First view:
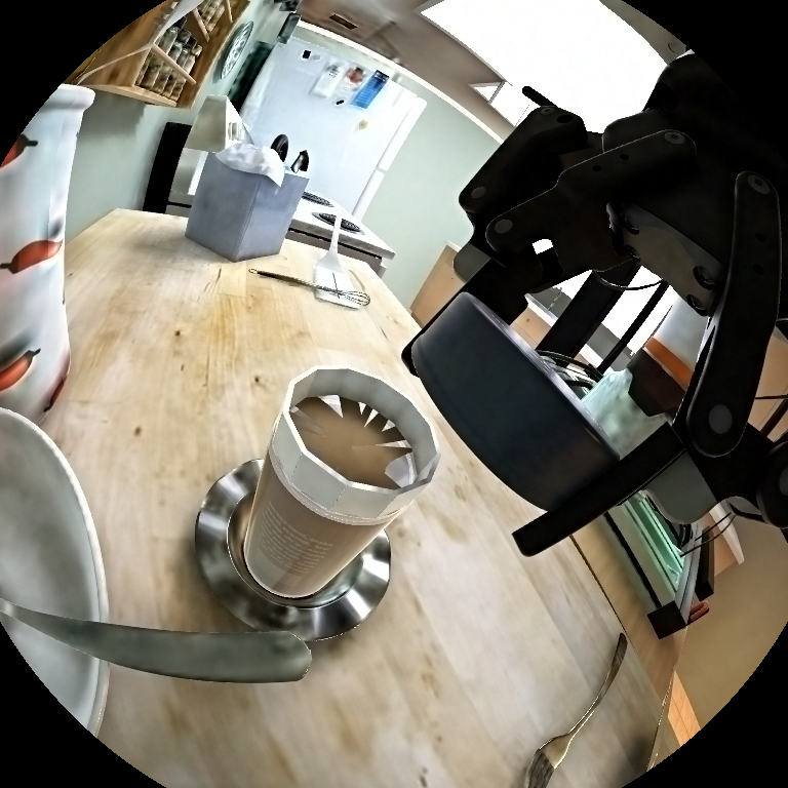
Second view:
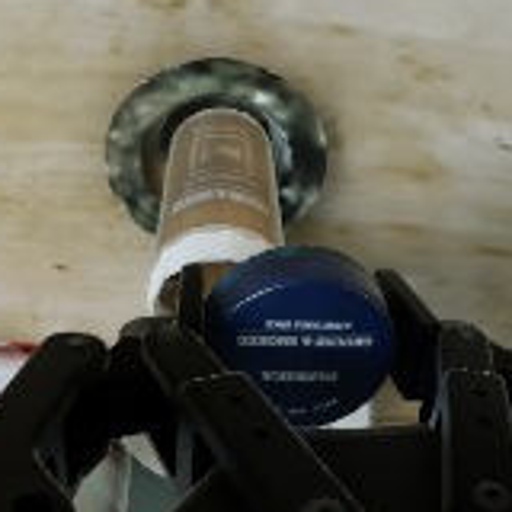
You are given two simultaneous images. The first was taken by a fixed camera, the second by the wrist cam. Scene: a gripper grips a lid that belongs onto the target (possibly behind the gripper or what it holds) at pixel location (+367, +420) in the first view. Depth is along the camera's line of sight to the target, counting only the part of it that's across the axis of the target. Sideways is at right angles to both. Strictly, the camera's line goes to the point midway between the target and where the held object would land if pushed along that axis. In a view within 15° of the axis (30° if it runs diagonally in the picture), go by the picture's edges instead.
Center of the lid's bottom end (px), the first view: (498,418)
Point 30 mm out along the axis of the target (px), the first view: (425,326)
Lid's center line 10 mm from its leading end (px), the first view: (529,388)
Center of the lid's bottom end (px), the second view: (293,327)
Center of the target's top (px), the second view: (219,311)
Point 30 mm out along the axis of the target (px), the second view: (219,385)
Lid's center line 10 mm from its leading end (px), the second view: (298,349)
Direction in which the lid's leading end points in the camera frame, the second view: [-0.02, -0.47, 0.88]
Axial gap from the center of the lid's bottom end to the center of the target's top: 22 mm
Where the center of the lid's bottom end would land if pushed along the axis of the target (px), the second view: (286,274)
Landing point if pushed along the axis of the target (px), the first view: (446,473)
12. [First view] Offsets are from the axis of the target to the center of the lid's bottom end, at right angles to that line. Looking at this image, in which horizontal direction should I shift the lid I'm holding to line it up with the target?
To the left.
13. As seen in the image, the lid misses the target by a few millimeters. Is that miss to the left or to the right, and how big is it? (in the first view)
To the right, 25 mm
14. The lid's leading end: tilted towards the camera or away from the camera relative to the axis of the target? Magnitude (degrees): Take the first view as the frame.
8° towards
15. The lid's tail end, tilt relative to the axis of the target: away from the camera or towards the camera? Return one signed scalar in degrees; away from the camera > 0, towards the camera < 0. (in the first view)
8
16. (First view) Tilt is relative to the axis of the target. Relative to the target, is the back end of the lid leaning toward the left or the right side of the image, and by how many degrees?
Toward the right side, 7 degrees
